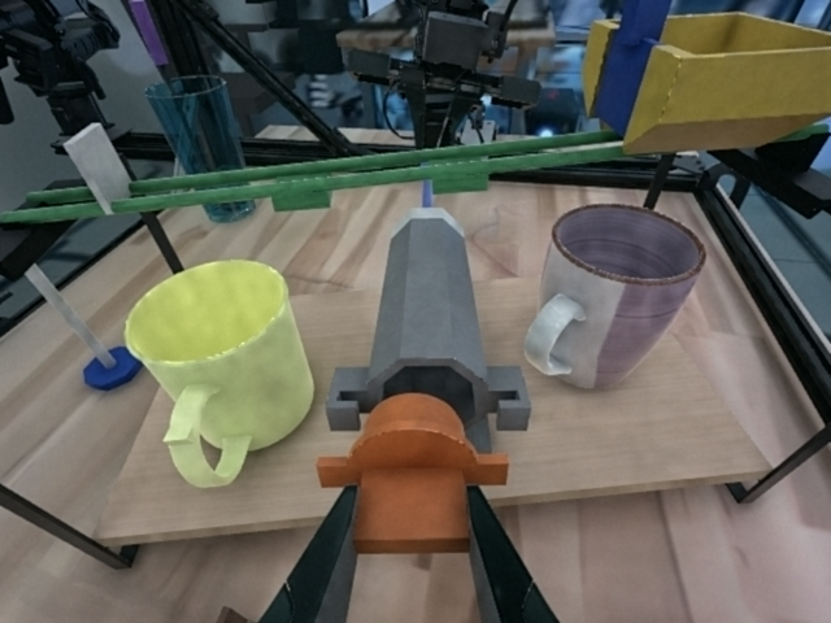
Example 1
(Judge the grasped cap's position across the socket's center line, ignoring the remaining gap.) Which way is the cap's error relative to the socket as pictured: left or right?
Left

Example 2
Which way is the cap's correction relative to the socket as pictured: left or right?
Right

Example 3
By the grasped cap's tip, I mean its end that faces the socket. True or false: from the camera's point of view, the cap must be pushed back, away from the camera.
False

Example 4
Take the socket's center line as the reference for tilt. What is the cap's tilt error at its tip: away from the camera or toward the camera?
The tip is off by 4° away from the camera.
